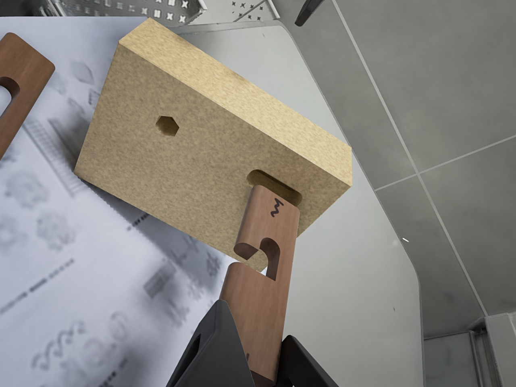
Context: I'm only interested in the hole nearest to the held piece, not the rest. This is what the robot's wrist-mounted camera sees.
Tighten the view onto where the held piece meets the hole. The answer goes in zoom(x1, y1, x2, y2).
zoom(150, 80, 440, 370)
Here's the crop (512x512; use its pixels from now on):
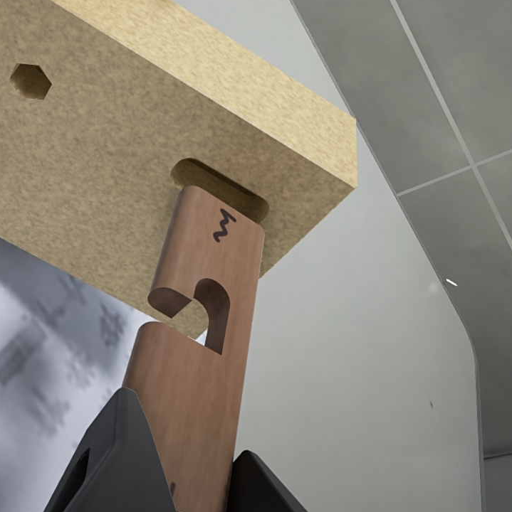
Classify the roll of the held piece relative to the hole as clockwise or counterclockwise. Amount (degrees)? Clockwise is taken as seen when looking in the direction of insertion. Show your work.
Across its leading end, its midline runs from [180, 190] to [260, 241]
Matched to the hole, that would run from [179, 192] to [262, 239]
So it's rolled about 3° clockwise
Answer: clockwise, 3°
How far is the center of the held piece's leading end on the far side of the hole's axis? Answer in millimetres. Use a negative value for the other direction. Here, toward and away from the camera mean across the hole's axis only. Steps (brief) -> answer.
Leading end at [221, 216], hole at [219, 192]
Gap along the axis ≈ 6.8 mm
Pushed straight in, it lands at [224, 201]
Its miss has a component of 7.8 px away from the camera
Scale that way ≈ 2.59 px/mm
Offset = 7.8 / 2.59 = 3.0 mm
Answer: 3.0
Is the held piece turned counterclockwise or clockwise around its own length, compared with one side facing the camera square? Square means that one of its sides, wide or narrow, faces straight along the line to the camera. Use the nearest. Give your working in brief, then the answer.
Across its leading end, its midline runs from [180, 190] to [260, 241]
Square to the camera, that would run from [173, 206] to [269, 226]
So it's rolled about 27° clockwise
Answer: clockwise
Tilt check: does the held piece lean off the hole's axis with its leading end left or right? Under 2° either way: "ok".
ok
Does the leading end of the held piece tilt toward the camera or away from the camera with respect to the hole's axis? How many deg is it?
toward, 1°
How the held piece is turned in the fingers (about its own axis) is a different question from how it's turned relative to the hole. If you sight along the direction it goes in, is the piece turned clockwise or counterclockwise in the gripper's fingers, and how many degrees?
Clockwise, 2 degrees
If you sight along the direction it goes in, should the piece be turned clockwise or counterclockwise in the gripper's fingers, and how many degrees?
Counterclockwise, 2 degrees
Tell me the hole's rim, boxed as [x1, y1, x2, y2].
[170, 157, 269, 225]
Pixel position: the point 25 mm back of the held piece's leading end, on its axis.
[208, 278]
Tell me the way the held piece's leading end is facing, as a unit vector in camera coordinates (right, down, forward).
[0.17, -0.64, 0.75]
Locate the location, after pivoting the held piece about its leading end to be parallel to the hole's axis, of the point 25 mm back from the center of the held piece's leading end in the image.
[208, 277]
